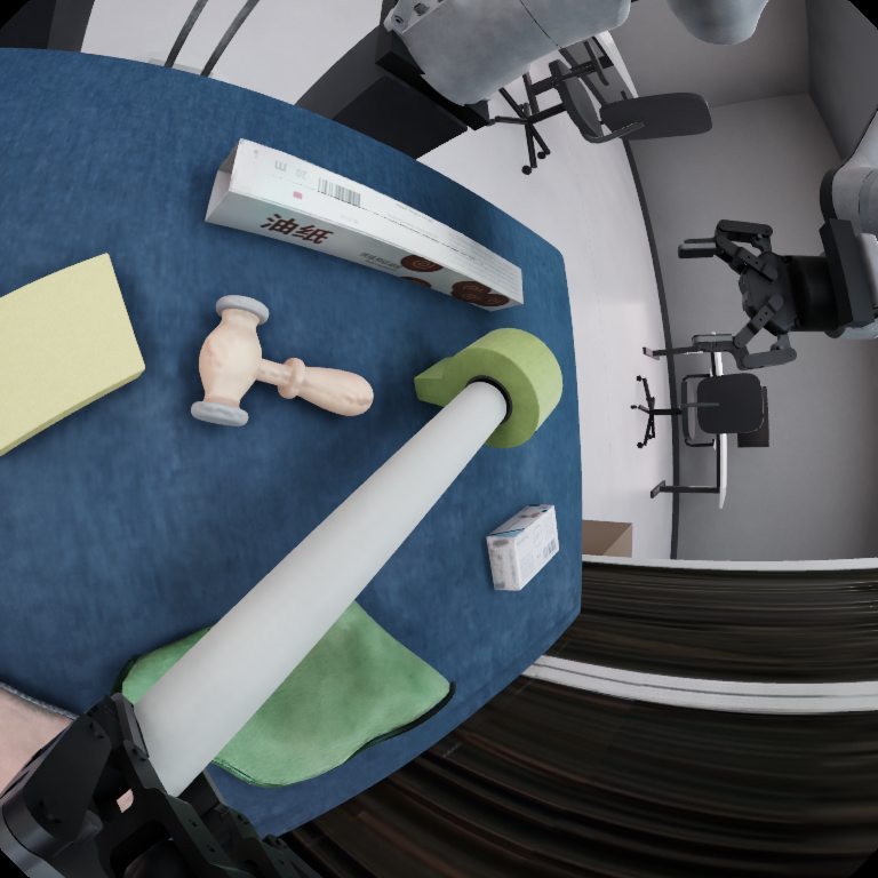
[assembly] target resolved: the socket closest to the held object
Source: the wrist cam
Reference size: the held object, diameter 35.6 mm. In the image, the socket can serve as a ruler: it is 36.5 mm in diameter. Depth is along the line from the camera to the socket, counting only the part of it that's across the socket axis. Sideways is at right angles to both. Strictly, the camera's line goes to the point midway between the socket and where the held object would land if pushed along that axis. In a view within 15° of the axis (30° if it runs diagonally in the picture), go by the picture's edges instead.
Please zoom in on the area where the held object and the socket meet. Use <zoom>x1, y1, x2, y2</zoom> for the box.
<zoom>360, 280, 570, 490</zoom>
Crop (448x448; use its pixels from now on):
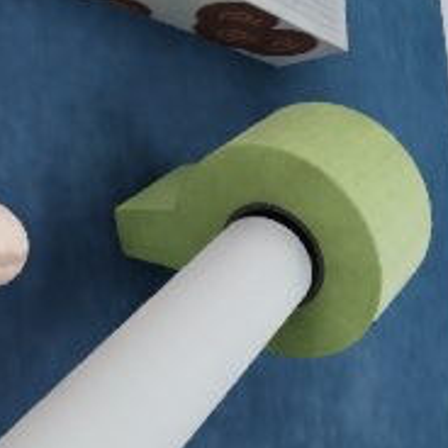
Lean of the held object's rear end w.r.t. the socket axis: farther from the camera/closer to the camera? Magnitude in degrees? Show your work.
Leading end at (263, 264)
50 mm back along its center line: (196, 336)
If it were straight, that would be at (182, 336)
The difference has a component of 10.6 px closer to the camera
At about 2.17 px/mm, that's 10.6 / 2.17 = 4.9 mm
Its rear end leans asin(4.9 / 50) = 6° that way, so its leading end points farther from the camera
Final answer: 6° closer
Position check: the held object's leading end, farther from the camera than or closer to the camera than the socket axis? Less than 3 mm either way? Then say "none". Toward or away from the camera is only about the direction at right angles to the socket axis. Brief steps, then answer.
Leading end at (263, 264), socket at (271, 257)
Gap along the axis ≈ 4.6 mm
Pushed straight in, it lands at (270, 258)
Its miss has a component of 2.0 px farther from the camera
Scale that way ≈ 2.15 px/mm
Offset = 2.0 / 2.15 = 0.9 mm
Final answer: none
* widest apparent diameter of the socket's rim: 105 px
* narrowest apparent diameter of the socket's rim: 78 px
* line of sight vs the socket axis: 41°
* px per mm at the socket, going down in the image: 2.9
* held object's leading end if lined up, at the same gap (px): (265, 262)
